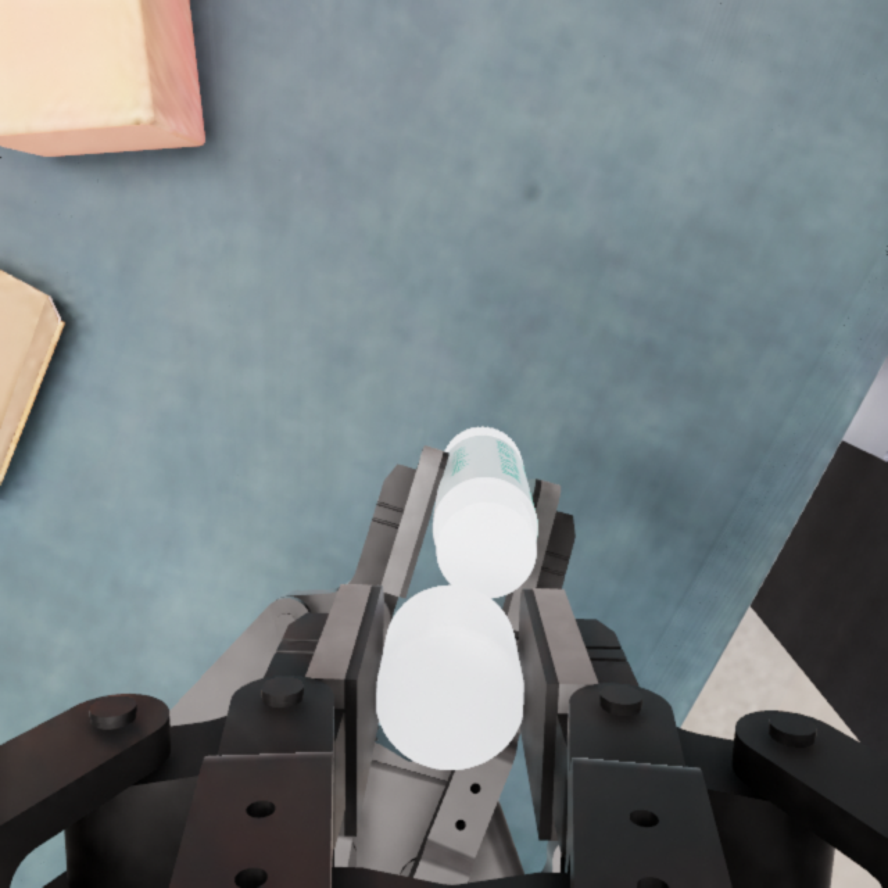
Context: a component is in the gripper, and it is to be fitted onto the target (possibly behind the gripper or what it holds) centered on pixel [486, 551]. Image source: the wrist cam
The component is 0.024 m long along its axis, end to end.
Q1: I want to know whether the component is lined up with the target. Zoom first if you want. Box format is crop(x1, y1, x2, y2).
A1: crop(340, 470, 640, 770)
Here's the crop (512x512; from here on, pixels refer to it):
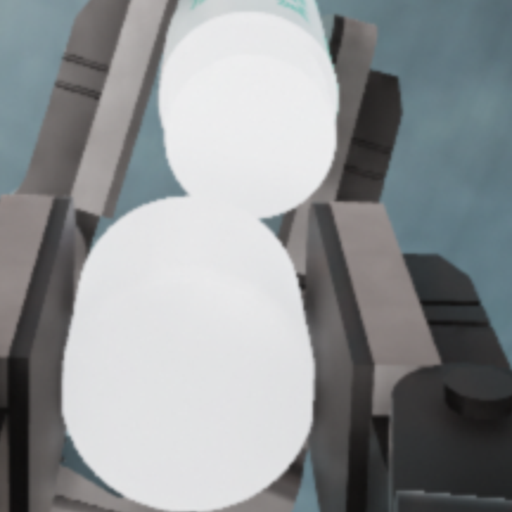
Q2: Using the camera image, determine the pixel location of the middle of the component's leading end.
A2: (188, 304)
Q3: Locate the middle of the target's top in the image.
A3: (250, 138)
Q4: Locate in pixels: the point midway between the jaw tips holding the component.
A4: (189, 324)
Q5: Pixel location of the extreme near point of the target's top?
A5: (250, 54)
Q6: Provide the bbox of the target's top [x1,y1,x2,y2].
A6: [163, 55, 336, 219]
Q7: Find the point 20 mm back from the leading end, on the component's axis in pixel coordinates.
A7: (188, 377)
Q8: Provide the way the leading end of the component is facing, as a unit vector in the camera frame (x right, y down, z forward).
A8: [0.01, -0.13, 0.99]
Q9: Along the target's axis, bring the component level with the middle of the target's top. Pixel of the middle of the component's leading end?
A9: (192, 227)
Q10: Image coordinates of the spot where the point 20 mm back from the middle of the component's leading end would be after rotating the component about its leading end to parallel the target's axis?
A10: (184, 390)
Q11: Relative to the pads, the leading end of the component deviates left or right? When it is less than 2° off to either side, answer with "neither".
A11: neither
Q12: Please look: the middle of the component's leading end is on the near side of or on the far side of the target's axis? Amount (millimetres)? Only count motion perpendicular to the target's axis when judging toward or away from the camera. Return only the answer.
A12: Far side, 11.0 mm
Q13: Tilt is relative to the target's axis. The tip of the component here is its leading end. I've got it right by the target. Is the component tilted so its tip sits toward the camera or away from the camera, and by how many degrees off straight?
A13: Tip away from the camera, 3.9°
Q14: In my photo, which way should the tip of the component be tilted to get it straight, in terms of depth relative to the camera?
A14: Toward the camera
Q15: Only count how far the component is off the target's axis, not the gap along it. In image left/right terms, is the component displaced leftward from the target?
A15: Yes
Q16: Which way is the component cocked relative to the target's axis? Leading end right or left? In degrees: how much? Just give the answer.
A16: Left, 1.1°
